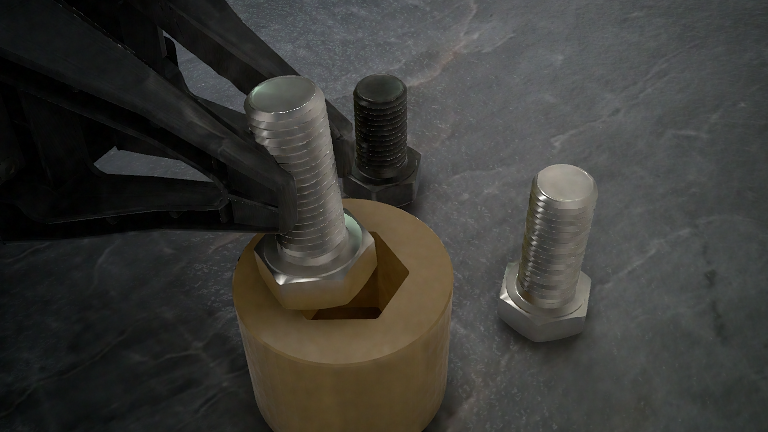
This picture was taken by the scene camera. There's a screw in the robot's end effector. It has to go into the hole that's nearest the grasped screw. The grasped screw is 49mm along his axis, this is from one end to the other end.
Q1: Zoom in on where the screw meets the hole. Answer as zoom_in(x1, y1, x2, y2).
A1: zoom_in(110, 30, 500, 420)
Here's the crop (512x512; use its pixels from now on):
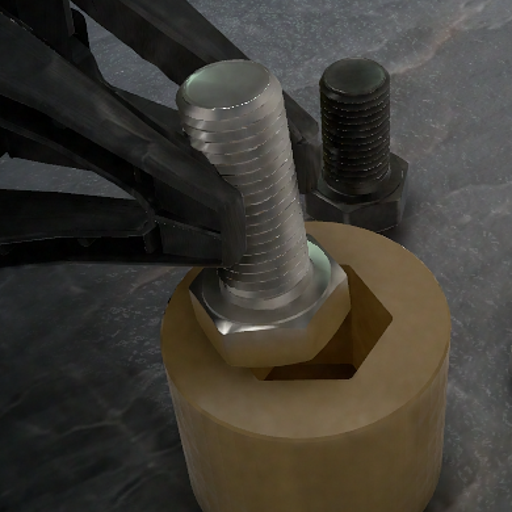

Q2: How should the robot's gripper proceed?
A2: Swing the screw's rear end 4° to the right and 4° toward the viewer, pivoting on its leading end. Move the screw 5.5 mm to the right. Then push it straight in.
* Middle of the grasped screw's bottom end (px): (274, 318)
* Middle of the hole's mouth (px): (305, 319)
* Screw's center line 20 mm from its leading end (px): (257, 233)
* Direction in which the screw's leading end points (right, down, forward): [0.09, 0.75, 0.66]
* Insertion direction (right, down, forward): [0.01, 0.71, 0.71]
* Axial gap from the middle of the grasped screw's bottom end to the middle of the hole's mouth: 1.3 mm
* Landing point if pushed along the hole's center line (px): (275, 323)
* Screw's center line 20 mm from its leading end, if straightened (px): (266, 237)
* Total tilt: 6°
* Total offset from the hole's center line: 5.5 mm
